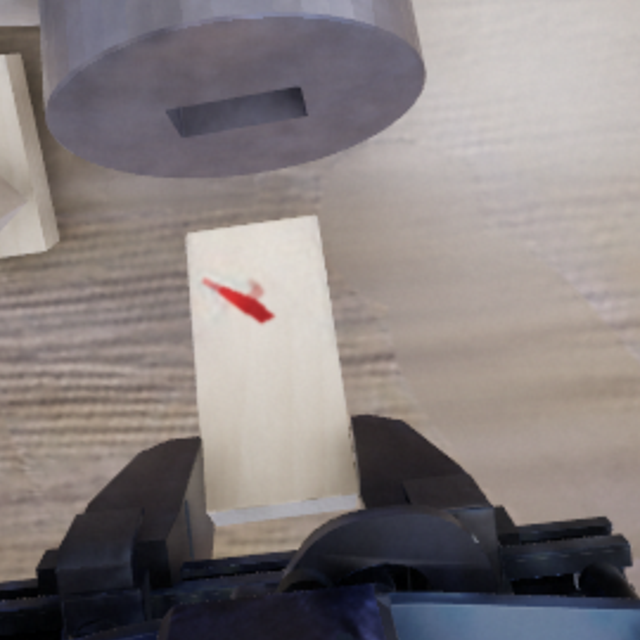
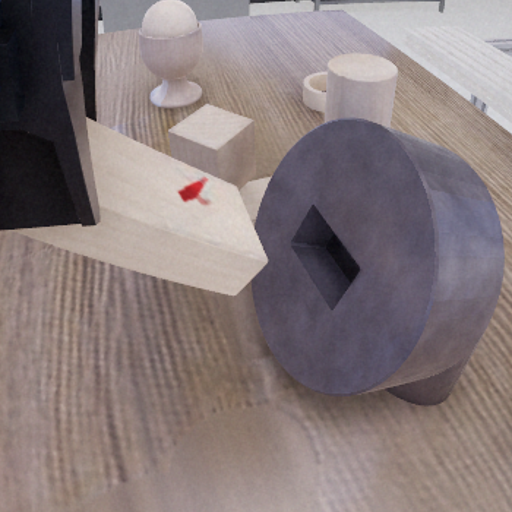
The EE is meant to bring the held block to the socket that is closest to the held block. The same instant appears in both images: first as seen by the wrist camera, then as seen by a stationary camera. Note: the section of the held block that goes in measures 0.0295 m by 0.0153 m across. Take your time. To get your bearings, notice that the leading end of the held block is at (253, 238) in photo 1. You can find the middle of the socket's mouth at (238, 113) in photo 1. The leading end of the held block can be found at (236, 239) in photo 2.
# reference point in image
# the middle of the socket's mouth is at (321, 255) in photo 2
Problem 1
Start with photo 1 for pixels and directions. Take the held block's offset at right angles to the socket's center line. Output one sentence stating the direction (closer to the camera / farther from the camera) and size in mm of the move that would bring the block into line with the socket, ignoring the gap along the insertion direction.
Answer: Move it 3.2 mm farther from the camera.
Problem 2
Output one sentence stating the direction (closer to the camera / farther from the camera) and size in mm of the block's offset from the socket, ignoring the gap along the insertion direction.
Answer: The block is 3.2 mm closer to the camera.
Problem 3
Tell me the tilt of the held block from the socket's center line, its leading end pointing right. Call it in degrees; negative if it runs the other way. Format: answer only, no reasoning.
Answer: 0
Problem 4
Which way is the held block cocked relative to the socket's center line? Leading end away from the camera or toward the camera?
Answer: away
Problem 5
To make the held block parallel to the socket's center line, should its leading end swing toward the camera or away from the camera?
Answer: toward
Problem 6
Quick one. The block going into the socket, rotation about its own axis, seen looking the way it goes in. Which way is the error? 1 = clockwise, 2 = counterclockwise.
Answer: 1
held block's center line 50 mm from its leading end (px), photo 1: (280, 457)
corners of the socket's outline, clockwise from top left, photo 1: (164, 110), (300, 85), (307, 116), (182, 138)
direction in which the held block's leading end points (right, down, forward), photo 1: [-0.11, -0.87, 0.49]
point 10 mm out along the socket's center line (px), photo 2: (296, 253)
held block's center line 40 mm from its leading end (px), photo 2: (105, 192)
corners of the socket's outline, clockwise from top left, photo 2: (312, 203), (361, 269), (332, 311), (289, 243)
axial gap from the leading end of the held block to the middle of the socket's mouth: 32.5 mm
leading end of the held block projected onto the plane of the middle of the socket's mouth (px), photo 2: (326, 248)
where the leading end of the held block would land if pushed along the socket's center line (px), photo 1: (237, 108)
